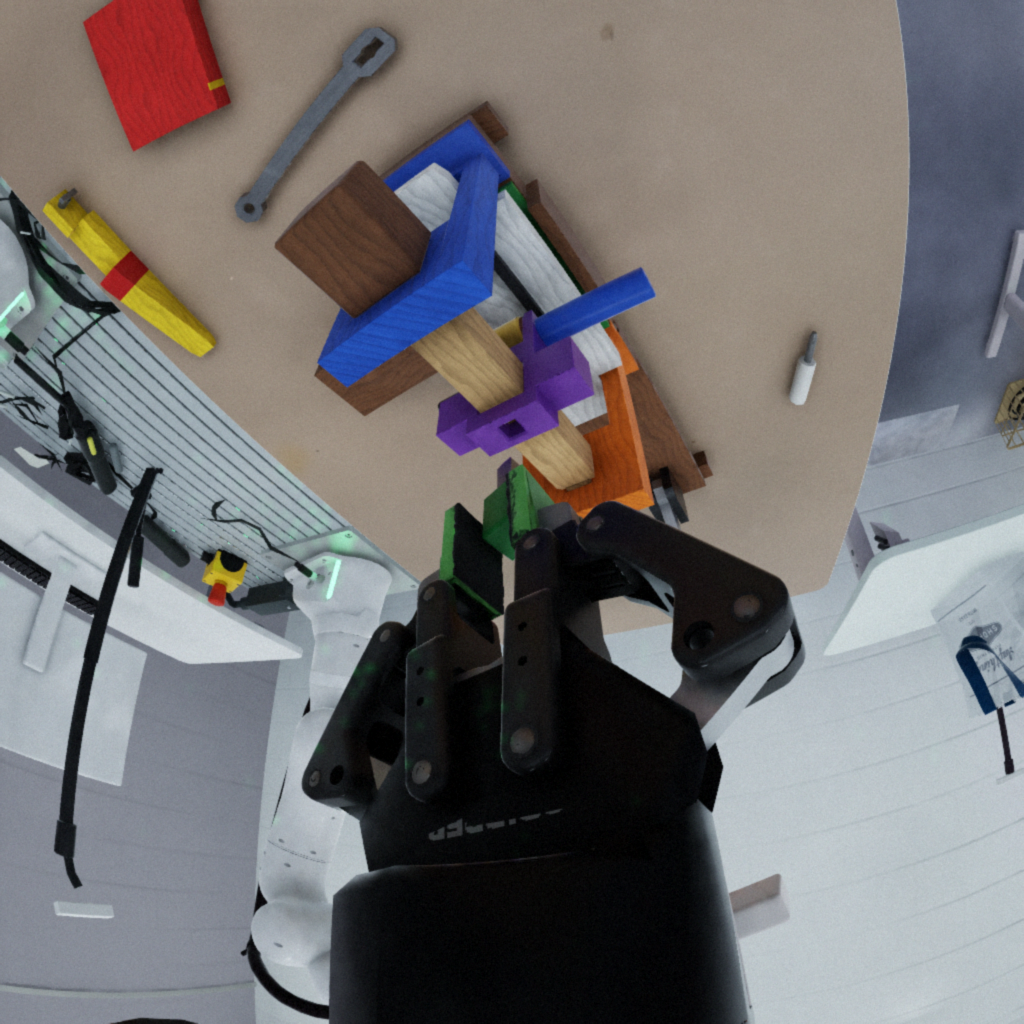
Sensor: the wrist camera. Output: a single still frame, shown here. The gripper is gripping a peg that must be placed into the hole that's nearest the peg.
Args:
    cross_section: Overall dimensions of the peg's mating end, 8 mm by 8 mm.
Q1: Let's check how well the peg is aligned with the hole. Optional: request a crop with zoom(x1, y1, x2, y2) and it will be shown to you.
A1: zoom(460, 390, 560, 490)
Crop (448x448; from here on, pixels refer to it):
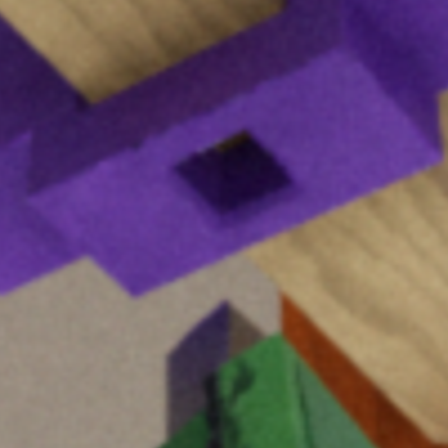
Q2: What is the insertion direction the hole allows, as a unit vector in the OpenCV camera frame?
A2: [0.00, -0.83, 0.56]
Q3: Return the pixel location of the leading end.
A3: (225, 331)
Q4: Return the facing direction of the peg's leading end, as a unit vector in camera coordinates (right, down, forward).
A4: [-0.02, -0.56, 0.83]
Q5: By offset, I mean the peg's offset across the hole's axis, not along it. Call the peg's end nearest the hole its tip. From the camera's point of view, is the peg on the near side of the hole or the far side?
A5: The far side.
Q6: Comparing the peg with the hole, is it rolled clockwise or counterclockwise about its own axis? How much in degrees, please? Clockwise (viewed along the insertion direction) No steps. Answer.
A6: 11° counterclockwise
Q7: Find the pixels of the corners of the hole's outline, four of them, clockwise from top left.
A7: (164, 172), (246, 132), (301, 190), (219, 227)
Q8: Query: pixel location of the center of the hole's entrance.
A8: (232, 181)
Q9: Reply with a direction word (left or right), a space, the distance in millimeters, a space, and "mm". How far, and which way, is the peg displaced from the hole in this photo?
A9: left 0.7 mm
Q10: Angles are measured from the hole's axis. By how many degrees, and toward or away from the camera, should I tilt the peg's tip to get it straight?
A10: 22 degrees, toward the camera.
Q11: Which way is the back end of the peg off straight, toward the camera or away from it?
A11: Toward the camera, by 22°.
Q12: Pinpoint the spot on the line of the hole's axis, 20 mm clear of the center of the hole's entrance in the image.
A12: (233, 343)
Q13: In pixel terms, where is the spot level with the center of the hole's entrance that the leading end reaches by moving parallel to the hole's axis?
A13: (225, 239)
